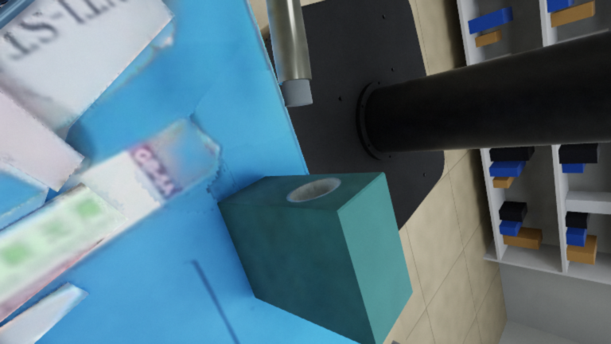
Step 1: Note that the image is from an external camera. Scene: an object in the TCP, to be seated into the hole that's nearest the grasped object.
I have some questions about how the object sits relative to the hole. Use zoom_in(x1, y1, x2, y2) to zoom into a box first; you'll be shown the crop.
zoom_in(150, 0, 440, 290)
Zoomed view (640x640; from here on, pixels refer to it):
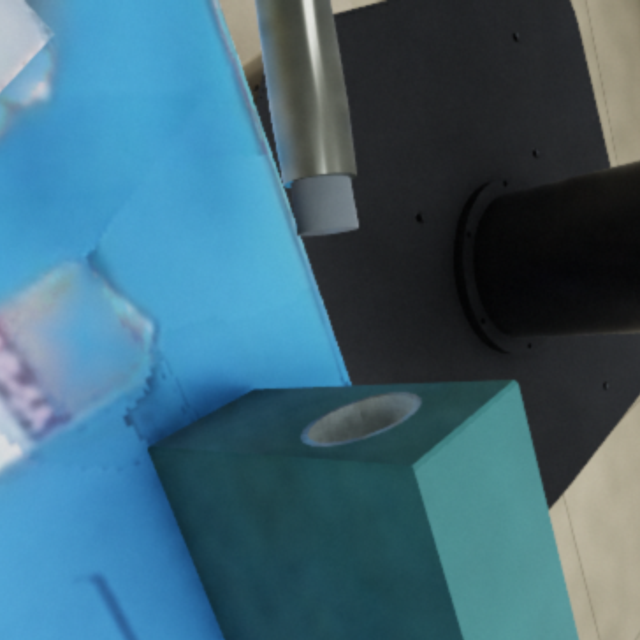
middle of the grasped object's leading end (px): (328, 231)
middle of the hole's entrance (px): (360, 417)
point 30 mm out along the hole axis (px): (292, 196)
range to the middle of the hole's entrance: 8.8 cm
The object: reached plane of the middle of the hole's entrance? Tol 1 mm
no
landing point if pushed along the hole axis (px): (384, 418)
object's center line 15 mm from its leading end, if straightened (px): (290, 103)
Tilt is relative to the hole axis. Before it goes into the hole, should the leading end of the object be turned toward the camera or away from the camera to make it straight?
away
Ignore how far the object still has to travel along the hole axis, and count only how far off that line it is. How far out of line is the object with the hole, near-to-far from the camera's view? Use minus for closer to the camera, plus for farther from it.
-3 mm
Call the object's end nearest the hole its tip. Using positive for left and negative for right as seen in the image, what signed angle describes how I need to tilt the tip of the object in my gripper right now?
-8°
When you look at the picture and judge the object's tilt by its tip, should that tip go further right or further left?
The tip should go further right.
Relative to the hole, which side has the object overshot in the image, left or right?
Right
